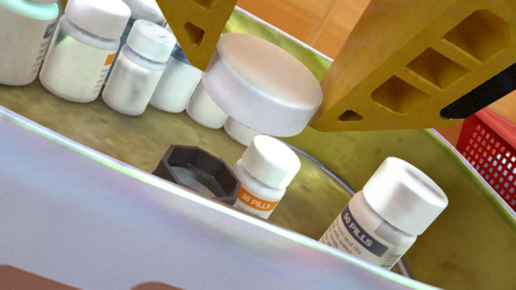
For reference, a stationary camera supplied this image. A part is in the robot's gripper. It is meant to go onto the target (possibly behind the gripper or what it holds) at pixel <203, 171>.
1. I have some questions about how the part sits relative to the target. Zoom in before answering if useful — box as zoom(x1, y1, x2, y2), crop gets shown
zoom(110, 0, 380, 270)
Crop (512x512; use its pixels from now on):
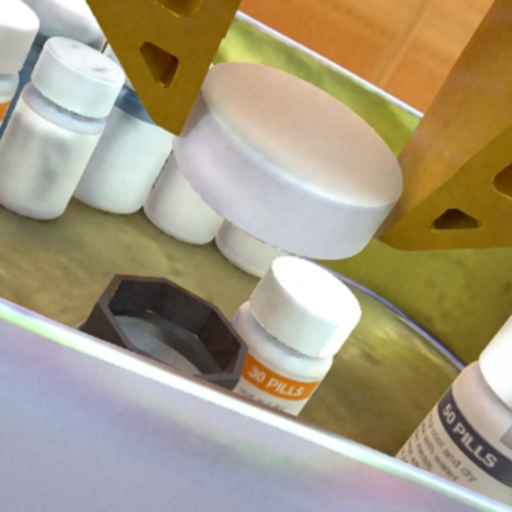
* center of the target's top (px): (176, 325)
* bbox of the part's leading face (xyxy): [170, 115, 368, 261]
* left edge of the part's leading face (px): (177, 126)
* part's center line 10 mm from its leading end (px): (305, 131)
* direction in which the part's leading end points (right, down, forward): [-0.47, 0.70, 0.53]
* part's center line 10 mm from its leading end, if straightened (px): (306, 128)
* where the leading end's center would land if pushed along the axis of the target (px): (183, 334)

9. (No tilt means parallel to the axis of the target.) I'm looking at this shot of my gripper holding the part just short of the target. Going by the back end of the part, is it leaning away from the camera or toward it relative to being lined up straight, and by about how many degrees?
Toward the camera, 9°

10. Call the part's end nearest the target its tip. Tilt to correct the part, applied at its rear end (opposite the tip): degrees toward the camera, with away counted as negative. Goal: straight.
-9°
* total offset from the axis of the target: 2.2 mm
